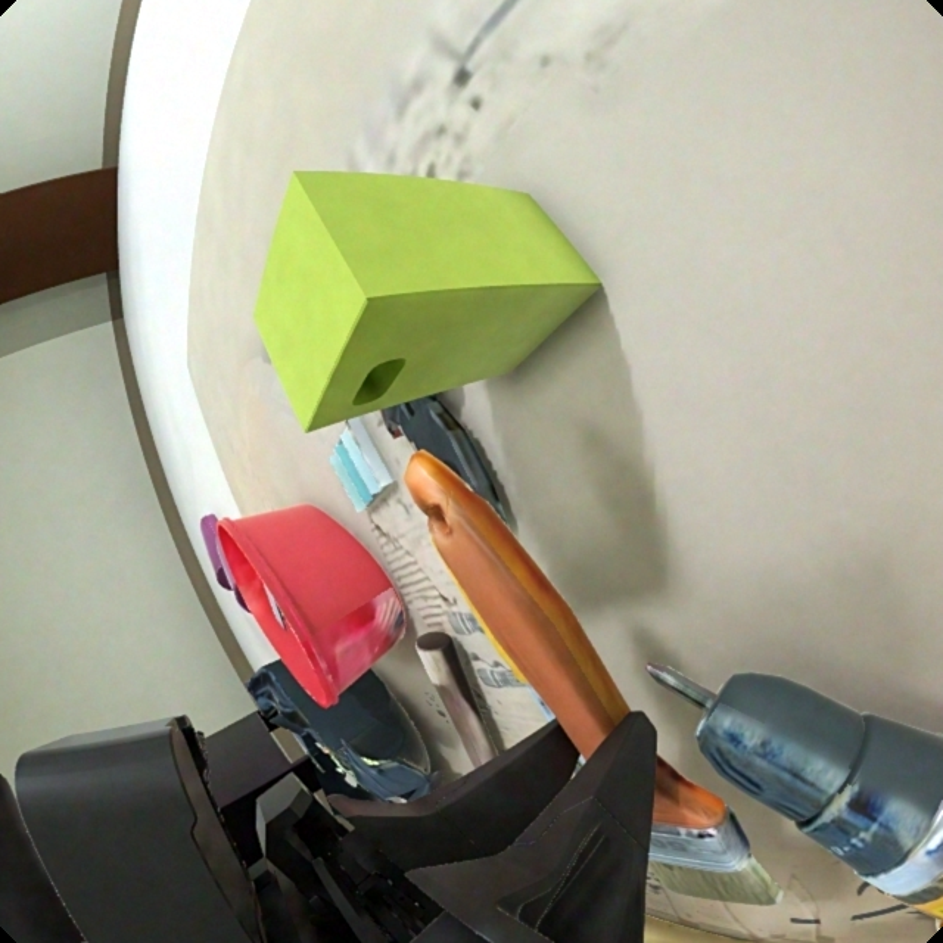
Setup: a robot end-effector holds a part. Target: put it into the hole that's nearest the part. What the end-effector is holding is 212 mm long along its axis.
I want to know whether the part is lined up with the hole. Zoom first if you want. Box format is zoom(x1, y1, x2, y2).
zoom(210, 260, 750, 800)
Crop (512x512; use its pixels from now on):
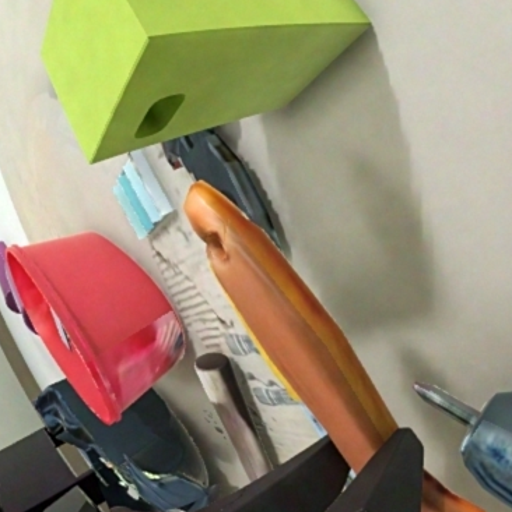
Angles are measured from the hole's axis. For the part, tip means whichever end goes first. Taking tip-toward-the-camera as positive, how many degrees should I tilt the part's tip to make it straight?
-3 degrees
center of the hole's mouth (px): (158, 117)
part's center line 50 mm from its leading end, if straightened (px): (284, 341)
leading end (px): (193, 184)
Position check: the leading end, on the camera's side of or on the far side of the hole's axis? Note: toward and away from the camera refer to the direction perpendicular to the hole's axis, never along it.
camera's side
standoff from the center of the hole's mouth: 25 mm
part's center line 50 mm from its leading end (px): (293, 333)
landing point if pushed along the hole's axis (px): (152, 111)
